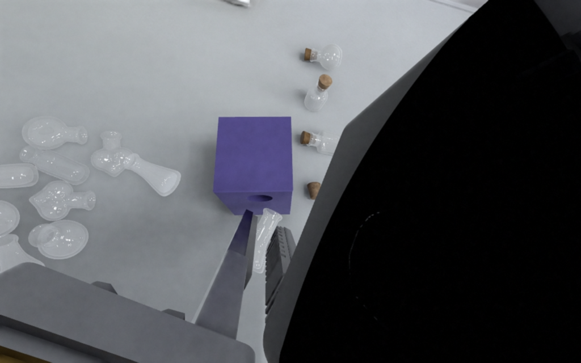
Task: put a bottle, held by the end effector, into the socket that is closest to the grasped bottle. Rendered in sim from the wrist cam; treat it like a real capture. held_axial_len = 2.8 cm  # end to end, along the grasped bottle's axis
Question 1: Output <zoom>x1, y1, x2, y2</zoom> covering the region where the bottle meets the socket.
<zoom>210, 160, 310, 260</zoom>
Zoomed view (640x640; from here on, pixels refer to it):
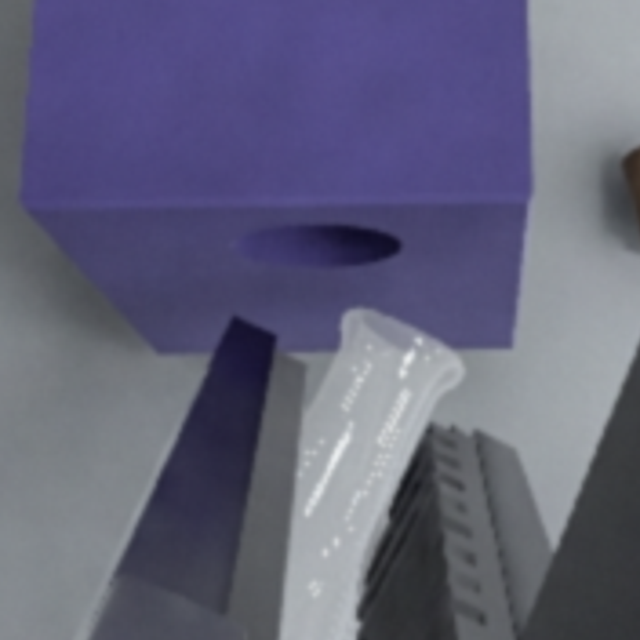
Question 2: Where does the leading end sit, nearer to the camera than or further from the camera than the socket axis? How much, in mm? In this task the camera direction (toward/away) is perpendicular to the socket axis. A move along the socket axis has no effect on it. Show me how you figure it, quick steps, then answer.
Leading end at (407, 337), socket at (317, 246)
Gap along the axis ≈ 4.6 mm
Pushed straight in, it lands at (407, 279)
Its miss has a component of 33.1 px further from the camera
Scale that way ≈ 3.33 px/mm
Offset = 33.1 / 3.33 = 9.9 mm
Answer: 9.9 mm further
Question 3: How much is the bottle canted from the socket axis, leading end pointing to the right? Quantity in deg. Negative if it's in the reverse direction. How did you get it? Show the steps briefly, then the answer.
Leading end at (407, 337)
10 mm back along its center line: (348, 454)
If it were straight, that would be at (407, 469)
The difference has a component of 59.5 px to the left
At about 13.38 px/mm, that's 59.5 / 13.38 = 4.4 mm
Its rear end leans asin(4.4 / 10) = 26° that way, so its leading end points to the right
Answer: 26
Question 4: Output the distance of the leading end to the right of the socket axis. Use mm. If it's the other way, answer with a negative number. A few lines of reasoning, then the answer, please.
Leading end at (407, 337), socket at (317, 246)
Gap along the axis ≈ 4.6 mm
Pushed straight in, it lands at (407, 279)
Its miss has a component of 89.8 px to the right
Scale that way ≈ 13.4 px/mm
Offset = 89.8 / 13.4 = 6.7 mm
Answer: 6.7
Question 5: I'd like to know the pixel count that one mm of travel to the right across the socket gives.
14.0
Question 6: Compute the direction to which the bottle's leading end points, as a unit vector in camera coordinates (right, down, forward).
[0.42, -0.83, 0.37]
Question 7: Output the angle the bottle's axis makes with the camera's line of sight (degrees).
76
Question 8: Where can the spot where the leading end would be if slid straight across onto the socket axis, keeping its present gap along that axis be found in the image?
(316, 309)
